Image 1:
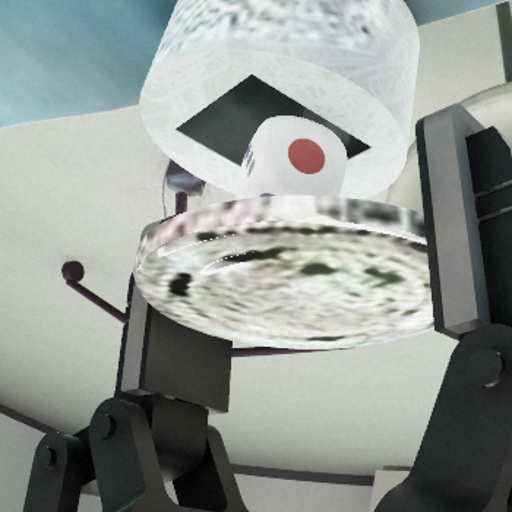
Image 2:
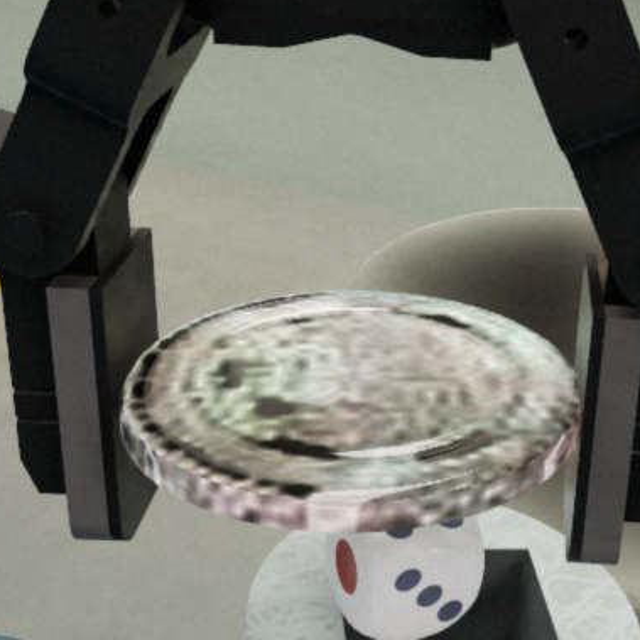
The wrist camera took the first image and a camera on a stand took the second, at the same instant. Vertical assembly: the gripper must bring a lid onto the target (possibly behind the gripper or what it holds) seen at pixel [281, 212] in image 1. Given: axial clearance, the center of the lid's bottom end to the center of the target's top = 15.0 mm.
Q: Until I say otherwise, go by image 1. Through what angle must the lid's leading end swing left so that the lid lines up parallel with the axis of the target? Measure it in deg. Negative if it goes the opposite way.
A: -9
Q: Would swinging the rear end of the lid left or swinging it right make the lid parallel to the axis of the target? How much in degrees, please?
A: 9 degrees left
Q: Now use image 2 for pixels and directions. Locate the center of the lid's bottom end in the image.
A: (357, 404)
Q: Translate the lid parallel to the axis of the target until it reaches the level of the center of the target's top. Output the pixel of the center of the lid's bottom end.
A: (342, 494)
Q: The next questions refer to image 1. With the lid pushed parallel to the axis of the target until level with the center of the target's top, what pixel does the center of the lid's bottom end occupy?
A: (322, 205)
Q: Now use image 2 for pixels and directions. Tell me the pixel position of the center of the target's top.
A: (412, 506)
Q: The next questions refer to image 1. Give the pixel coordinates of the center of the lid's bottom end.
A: (307, 278)
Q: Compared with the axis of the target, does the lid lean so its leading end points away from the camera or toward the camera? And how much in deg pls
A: 1 degree away
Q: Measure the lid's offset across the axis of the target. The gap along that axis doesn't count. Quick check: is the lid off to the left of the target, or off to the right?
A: It's off to the right.
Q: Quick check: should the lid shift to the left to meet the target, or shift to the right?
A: It should shift to the left.
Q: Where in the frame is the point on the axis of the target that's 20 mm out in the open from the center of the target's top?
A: (259, 307)
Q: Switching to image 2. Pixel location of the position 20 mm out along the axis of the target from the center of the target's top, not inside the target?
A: (435, 386)
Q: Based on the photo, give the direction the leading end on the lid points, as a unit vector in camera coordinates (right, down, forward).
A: [-0.06, 0.92, 0.38]
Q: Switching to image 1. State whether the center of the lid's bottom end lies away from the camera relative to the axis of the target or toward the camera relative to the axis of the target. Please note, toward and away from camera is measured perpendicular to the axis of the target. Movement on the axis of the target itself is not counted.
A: Toward
